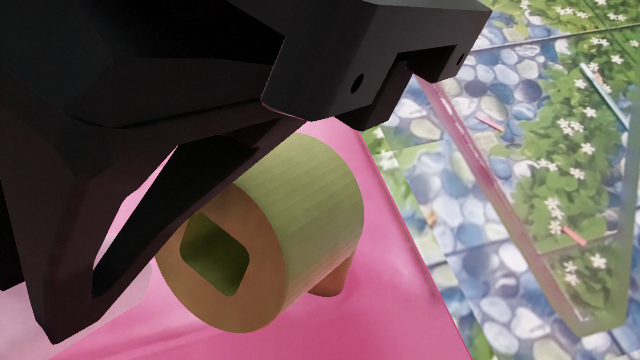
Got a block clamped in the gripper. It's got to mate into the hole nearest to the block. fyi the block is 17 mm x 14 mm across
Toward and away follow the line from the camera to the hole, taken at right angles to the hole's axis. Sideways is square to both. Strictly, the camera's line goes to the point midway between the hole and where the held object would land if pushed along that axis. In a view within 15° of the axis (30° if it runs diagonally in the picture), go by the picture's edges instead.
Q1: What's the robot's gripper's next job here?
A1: Turn the block 2° clockwise, as seen from its rear end. Move the block 8 mm down in the image and 14 mm closer to the camera. Then guide it straight in.

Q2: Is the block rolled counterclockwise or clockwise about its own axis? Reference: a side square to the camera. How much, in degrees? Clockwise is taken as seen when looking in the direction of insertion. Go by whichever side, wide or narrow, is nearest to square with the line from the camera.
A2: Counterclockwise, 34°

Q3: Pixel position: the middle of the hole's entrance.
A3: (213, 254)

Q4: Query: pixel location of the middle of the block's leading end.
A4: (131, 265)

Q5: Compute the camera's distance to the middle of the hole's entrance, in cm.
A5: 16.4 cm

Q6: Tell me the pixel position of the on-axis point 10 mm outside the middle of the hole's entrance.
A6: (188, 269)

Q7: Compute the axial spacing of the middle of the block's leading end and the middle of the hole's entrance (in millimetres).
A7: 15 mm

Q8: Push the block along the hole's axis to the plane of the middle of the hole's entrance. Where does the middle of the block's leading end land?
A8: (170, 244)

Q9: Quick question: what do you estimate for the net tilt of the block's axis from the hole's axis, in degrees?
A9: 2°
